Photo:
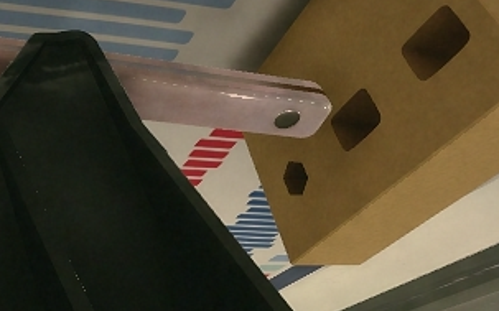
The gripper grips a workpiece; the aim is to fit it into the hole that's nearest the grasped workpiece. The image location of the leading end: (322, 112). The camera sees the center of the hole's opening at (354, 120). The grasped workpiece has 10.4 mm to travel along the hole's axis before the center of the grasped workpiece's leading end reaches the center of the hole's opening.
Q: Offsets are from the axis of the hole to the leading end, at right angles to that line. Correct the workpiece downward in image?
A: Yes
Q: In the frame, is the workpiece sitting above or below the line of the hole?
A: Above
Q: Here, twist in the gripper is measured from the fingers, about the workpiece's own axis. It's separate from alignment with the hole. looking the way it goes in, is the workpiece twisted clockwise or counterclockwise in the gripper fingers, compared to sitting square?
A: counterclockwise
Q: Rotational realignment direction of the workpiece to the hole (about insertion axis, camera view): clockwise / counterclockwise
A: clockwise
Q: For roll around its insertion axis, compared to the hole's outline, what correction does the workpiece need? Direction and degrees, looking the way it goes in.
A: Clockwise 8°
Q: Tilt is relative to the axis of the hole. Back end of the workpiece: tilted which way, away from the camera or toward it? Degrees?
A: Away from the camera, 2°
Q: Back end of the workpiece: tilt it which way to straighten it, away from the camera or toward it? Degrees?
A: Toward the camera, 2°
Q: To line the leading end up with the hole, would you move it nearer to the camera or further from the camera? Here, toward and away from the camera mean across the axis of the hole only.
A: Further
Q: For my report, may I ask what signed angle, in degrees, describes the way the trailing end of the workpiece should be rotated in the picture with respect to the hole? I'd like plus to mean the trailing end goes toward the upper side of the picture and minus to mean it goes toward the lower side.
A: -2°
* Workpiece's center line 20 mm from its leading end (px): (245, 102)
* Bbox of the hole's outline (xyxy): [328, 84, 384, 155]
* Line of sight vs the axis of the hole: 48°
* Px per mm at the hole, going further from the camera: 3.1
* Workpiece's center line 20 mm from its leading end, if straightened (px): (246, 105)
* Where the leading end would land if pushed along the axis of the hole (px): (359, 115)
